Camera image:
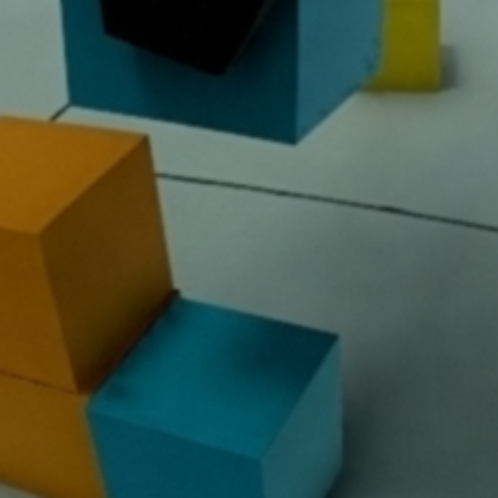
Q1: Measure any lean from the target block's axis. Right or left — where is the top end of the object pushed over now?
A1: It is pushed over to the right.

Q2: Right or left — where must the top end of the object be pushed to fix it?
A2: It must be pushed to the left.

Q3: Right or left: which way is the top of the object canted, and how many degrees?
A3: Right, 6 degrees

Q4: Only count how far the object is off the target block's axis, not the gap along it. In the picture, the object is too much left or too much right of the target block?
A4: Too much right

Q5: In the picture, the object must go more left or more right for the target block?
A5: More left

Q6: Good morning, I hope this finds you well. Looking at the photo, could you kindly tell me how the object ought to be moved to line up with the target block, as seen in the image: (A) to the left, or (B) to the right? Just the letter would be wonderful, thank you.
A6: A

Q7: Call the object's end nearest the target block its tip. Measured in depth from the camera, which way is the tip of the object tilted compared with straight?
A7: Toward the camera

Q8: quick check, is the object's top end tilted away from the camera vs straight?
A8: yes

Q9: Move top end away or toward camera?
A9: toward
